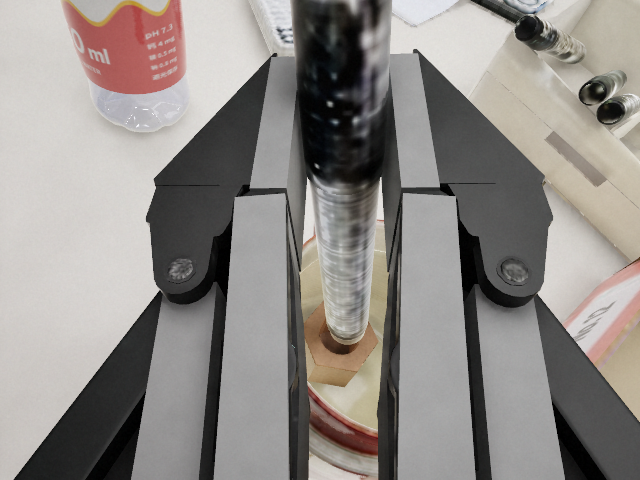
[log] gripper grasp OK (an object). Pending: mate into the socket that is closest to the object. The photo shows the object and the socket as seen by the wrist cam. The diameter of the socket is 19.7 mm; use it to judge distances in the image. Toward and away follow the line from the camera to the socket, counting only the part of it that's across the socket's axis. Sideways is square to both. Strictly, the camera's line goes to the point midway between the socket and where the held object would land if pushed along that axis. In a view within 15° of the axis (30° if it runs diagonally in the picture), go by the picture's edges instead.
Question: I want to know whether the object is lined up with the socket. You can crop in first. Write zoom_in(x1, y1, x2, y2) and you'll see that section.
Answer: zoom_in(280, 240, 430, 390)
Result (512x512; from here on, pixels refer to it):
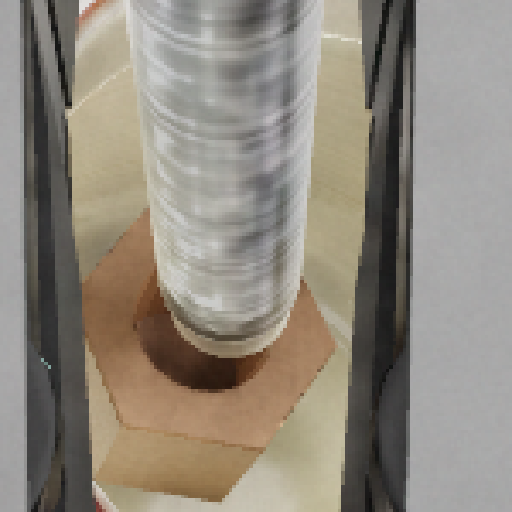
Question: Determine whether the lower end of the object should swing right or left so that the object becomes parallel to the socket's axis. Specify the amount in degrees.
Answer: Left, 12 degrees
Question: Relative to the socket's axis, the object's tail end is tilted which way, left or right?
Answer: Left
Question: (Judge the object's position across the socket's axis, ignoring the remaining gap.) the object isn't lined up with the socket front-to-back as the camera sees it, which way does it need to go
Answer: back, away from the camera
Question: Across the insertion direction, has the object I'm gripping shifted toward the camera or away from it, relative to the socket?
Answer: It has shifted toward the camera.
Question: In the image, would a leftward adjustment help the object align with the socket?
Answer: Yes
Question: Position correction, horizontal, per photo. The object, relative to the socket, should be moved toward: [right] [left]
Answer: Left
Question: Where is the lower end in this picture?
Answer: x=229, y=303
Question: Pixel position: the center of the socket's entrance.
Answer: x=205, y=320
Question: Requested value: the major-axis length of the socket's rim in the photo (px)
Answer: 147 px
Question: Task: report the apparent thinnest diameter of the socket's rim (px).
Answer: 132 px
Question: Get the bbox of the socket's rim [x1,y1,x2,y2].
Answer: [134, 253, 275, 391]
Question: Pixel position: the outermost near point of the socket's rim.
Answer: x=170, y=379
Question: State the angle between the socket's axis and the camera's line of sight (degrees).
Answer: 25 degrees
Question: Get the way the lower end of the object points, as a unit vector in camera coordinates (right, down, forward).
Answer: [0.06, 0.56, 0.83]
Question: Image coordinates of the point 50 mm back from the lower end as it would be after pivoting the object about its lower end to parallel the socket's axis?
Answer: x=340, y=118
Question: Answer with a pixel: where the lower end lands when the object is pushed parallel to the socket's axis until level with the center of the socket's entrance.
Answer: x=211, y=333
